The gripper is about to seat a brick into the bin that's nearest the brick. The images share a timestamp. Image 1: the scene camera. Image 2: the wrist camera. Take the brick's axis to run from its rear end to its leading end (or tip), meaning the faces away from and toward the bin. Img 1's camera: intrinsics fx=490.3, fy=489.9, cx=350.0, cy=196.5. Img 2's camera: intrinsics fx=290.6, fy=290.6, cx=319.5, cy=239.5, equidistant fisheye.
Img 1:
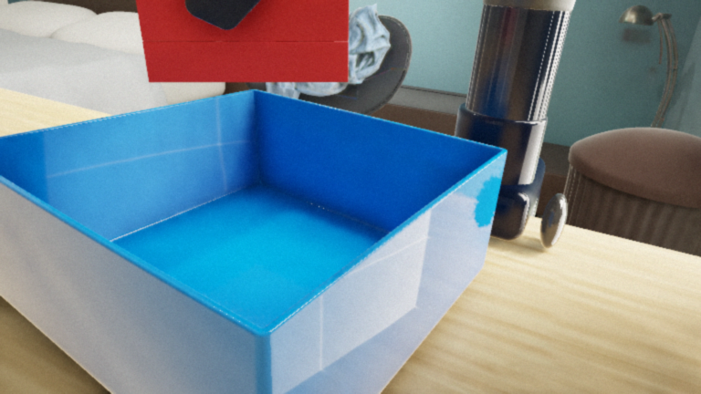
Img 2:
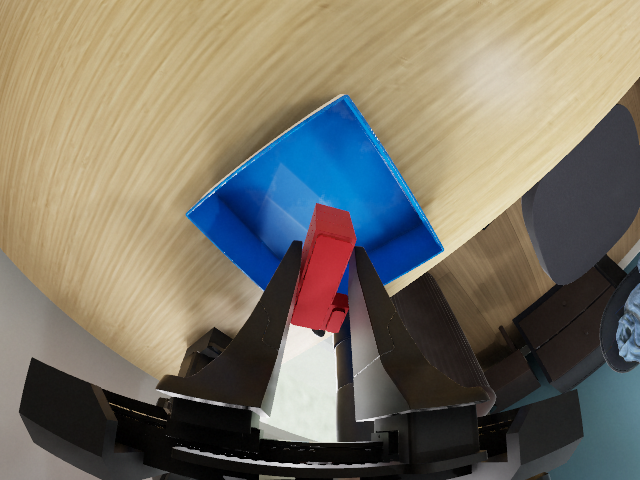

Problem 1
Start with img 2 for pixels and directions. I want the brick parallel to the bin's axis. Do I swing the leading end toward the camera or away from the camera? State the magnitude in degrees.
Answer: 3° toward
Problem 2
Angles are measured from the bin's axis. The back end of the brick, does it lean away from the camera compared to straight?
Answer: No
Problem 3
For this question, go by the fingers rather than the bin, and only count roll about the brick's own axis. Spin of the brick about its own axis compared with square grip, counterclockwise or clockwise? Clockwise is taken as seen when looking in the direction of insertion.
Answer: clockwise
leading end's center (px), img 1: (253, 76)
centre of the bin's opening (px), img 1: (255, 148)
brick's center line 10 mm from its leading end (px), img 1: (250, 35)
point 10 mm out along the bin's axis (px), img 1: (255, 112)
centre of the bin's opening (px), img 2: (319, 232)
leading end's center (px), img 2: (318, 251)
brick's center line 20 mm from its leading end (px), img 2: (318, 273)
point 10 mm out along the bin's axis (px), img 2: (319, 241)
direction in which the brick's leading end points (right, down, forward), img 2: [-0.01, -0.45, 0.89]
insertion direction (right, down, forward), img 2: [-0.01, -0.50, 0.87]
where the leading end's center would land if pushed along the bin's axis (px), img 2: (318, 232)
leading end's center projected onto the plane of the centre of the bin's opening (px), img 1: (254, 149)
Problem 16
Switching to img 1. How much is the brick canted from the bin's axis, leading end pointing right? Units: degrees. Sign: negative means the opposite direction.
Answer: 3
